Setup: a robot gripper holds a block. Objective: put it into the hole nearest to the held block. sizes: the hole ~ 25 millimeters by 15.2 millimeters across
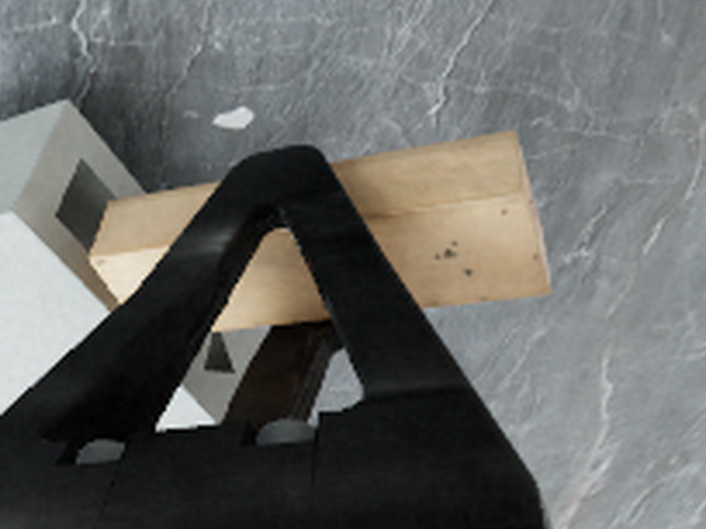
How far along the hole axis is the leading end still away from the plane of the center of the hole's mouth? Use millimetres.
3.0 mm
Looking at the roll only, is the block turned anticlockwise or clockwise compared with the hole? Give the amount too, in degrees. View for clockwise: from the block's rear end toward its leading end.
0°
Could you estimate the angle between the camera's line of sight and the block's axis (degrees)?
60°
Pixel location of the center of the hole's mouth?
(105, 227)
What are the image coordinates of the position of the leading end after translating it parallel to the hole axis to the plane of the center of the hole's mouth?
(114, 273)
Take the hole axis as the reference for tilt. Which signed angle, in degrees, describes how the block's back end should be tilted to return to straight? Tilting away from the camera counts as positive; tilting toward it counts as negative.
-6°
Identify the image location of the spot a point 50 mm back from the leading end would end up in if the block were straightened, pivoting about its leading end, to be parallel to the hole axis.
(368, 215)
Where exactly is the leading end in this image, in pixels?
(126, 270)
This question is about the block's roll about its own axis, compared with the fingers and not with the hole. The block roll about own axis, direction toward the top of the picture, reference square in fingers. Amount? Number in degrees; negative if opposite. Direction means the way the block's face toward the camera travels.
0
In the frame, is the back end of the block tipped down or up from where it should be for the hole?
down
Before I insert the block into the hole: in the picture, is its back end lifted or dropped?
Dropped
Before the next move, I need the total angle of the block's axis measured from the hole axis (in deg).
8°
